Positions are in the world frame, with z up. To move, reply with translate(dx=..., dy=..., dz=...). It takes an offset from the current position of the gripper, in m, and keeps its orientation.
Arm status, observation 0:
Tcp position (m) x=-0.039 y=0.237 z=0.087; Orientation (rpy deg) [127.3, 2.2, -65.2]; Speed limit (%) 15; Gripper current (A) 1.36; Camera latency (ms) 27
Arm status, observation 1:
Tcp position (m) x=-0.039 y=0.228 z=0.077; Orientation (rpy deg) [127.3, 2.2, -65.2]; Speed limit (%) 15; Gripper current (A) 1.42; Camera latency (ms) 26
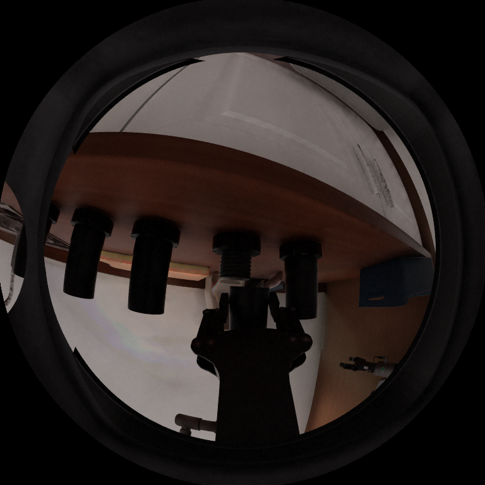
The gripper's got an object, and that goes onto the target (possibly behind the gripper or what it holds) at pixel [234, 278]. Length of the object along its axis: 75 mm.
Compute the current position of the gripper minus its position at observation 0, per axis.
x=0.000 y=-0.009 z=-0.010
